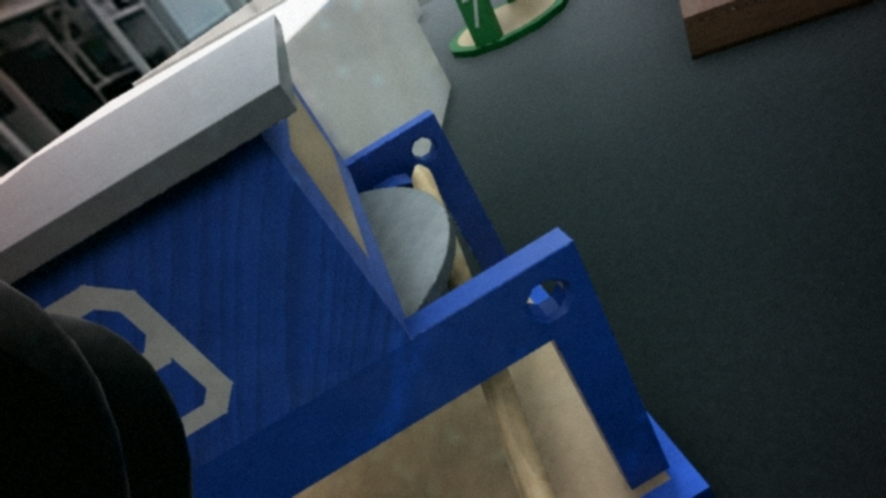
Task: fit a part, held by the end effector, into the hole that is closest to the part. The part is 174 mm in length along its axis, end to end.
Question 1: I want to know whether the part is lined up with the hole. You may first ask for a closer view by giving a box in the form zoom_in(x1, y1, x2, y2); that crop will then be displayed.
zoom_in(350, 110, 470, 230)
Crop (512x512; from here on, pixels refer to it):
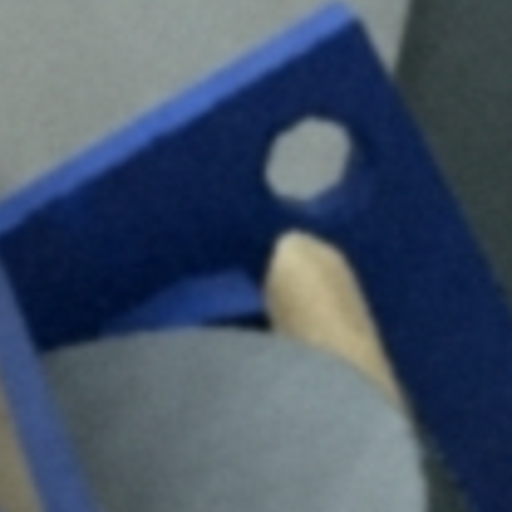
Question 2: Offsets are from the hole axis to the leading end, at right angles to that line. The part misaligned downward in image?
Yes
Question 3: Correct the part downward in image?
No
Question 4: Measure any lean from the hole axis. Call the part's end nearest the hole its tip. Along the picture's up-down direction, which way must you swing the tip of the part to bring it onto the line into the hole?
Downward
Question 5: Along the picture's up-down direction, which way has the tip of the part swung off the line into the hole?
Upward
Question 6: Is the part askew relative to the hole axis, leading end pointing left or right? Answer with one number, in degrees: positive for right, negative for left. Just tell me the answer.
1
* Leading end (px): [294, 246]
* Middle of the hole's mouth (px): [317, 170]
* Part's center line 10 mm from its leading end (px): [318, 311]
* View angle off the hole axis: 23 deg
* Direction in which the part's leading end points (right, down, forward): [-0.25, -0.69, 0.68]
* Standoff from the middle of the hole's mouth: 15.9 mm
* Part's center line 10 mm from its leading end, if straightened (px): [321, 282]
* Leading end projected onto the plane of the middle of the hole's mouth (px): [256, 193]
